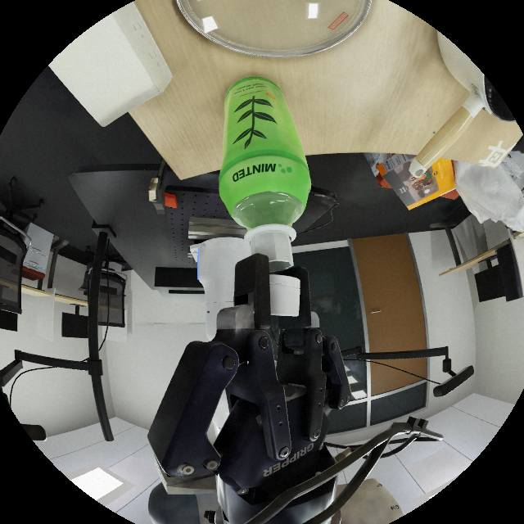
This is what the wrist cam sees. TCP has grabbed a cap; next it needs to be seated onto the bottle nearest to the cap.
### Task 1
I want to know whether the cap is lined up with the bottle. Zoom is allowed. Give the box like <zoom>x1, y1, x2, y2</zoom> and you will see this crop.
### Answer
<zoom>240, 230, 340, 330</zoom>
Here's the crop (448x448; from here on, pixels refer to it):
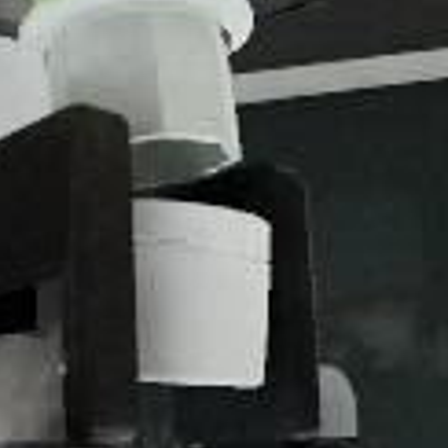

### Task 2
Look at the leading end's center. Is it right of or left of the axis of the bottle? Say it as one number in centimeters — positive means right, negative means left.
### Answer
0.0

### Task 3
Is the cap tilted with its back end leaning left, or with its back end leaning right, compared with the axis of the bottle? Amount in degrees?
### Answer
8° left

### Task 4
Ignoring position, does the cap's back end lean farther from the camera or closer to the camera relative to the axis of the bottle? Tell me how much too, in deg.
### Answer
2° farther
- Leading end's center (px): (154,220)
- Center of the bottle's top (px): (149,164)
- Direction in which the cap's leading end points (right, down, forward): [0.06, -0.97, 0.25]

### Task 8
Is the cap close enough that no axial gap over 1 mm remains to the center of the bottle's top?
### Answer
No
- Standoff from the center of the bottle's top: 0.8 cm
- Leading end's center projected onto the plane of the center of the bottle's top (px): (148,164)
